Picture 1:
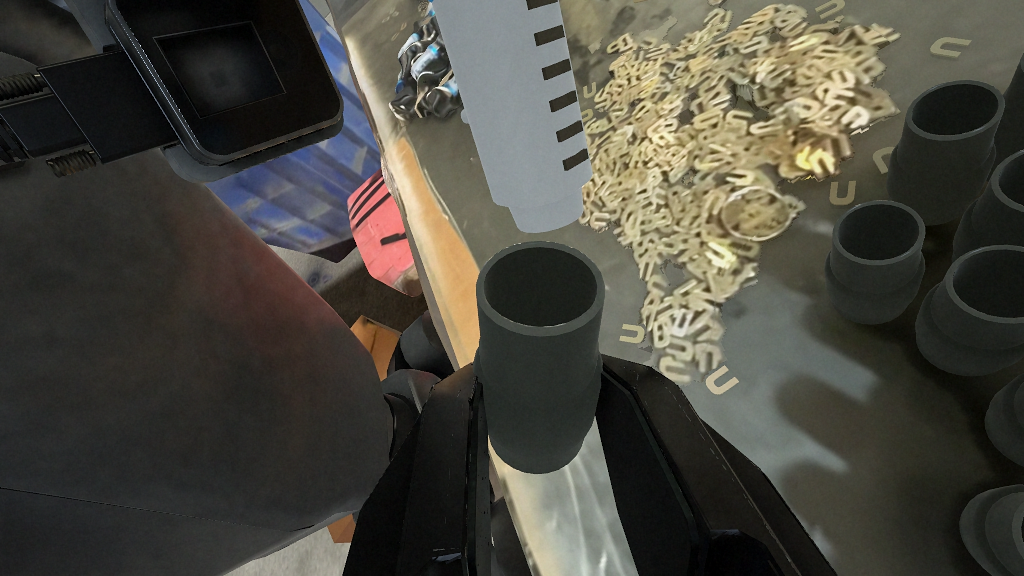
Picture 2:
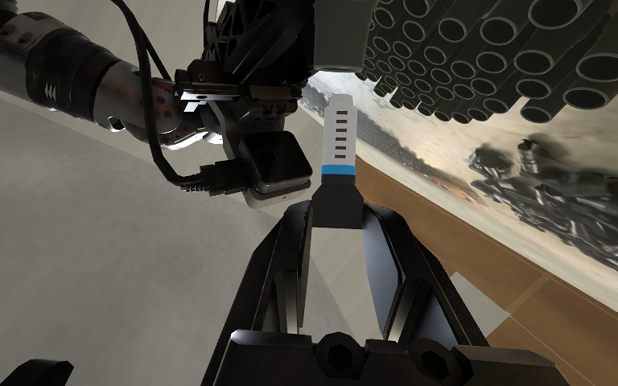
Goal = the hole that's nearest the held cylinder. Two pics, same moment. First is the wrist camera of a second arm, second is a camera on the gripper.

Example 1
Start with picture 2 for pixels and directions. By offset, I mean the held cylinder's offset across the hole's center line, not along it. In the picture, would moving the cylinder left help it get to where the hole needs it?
Yes

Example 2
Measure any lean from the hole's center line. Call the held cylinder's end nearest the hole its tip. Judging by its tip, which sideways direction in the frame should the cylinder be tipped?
Right

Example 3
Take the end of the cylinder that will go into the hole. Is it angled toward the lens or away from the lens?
Away from the lens
